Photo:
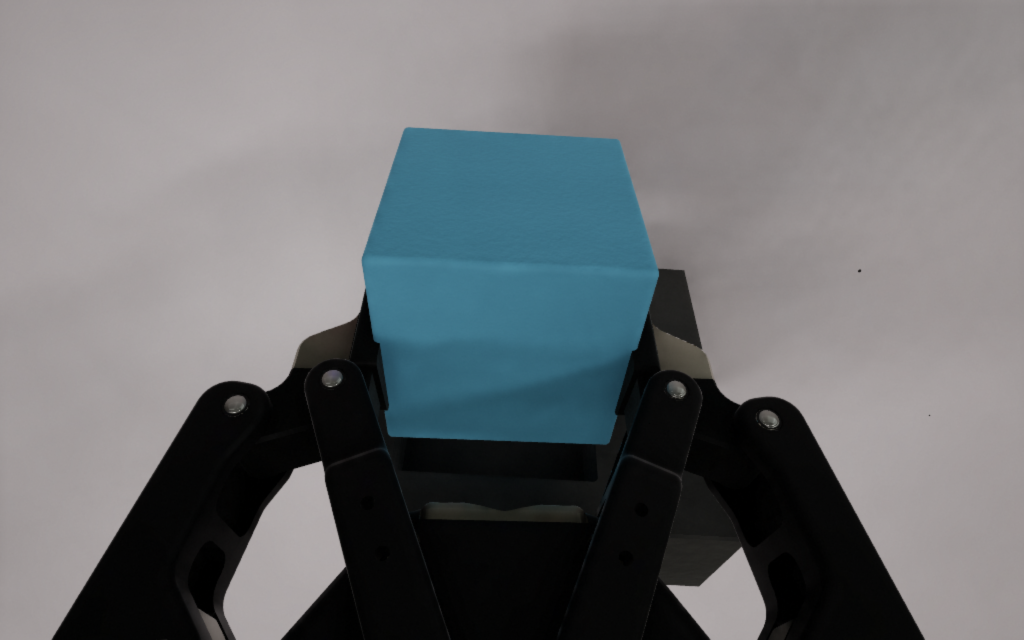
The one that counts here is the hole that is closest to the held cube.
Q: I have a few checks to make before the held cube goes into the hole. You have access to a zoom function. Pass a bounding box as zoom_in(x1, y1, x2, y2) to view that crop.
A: zoom_in(140, 50, 730, 640)
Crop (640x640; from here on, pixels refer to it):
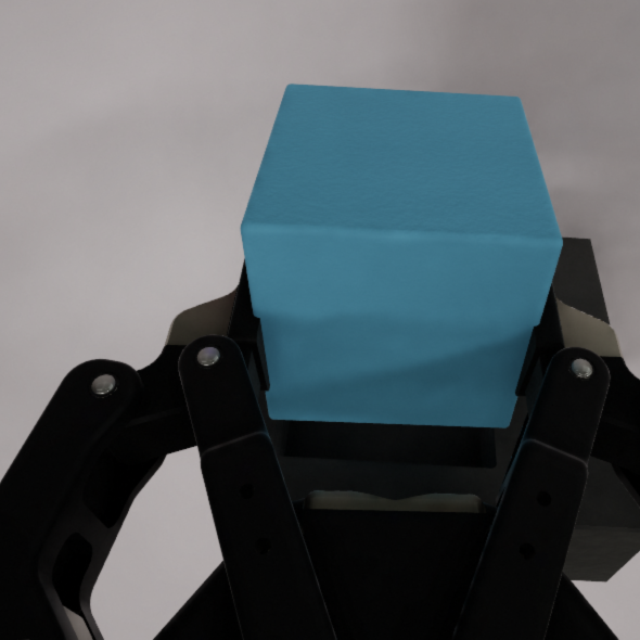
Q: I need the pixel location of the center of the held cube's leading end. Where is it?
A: [391, 336]
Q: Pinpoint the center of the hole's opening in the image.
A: [389, 365]
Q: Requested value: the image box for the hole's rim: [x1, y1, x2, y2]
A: [270, 282, 496, 468]
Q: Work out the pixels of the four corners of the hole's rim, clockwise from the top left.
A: [302, 282], [485, 294], [496, 468], [270, 455]
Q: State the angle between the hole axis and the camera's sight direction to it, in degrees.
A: 33.5
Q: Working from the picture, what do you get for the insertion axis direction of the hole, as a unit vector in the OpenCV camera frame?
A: [-0.06, 0.64, 0.76]
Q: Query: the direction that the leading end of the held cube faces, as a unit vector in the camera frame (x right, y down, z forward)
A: [-0.06, 0.73, 0.68]
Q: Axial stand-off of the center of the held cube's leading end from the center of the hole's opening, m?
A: 0.0204 m
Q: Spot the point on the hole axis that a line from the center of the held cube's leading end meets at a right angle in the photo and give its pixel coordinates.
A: [392, 326]
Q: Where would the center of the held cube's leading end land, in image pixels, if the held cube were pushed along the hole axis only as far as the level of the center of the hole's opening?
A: [388, 375]
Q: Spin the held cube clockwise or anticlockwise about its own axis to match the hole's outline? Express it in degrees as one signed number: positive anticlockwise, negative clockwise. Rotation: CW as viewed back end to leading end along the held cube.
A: -1.3
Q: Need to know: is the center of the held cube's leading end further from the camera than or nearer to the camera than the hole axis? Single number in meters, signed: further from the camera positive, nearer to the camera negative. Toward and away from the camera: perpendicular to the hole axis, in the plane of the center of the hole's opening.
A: -0.0036
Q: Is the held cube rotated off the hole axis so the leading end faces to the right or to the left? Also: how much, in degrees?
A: 0.5 degrees right
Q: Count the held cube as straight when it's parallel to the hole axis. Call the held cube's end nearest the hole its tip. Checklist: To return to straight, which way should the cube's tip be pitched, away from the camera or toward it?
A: The tip should be pitched 6.8° away from the camera.
